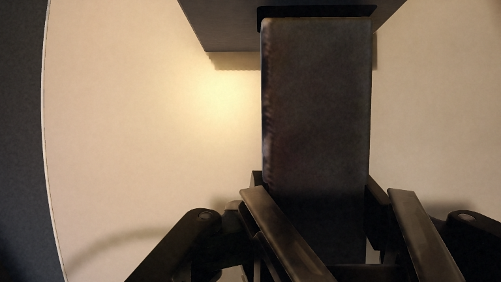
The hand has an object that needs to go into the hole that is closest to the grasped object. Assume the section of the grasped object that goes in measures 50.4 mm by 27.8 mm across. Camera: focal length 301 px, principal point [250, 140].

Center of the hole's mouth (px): [311, 20]
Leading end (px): [312, 23]
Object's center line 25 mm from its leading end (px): [311, 76]
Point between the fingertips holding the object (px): [307, 184]
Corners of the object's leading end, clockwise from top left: [261, 16], [374, 14], [354, 29], [260, 31]
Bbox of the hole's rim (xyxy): [256, 4, 380, 33]
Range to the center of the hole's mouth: 16.2 cm
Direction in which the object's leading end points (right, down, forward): [-0.01, -0.99, -0.12]
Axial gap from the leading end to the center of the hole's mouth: 2.5 mm
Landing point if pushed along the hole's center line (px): [312, 18]
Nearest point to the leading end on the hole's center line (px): [311, 25]

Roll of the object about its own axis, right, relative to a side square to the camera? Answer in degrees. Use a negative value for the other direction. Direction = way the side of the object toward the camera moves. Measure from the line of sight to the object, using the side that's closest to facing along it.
11

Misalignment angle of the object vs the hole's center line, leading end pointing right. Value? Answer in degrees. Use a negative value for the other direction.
1

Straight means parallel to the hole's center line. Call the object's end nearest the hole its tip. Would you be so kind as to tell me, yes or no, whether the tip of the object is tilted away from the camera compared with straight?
No

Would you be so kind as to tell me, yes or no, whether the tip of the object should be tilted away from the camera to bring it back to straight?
Yes

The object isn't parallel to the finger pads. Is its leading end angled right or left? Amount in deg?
1° left

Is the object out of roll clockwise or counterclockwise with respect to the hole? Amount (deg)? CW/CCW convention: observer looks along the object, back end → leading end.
0°
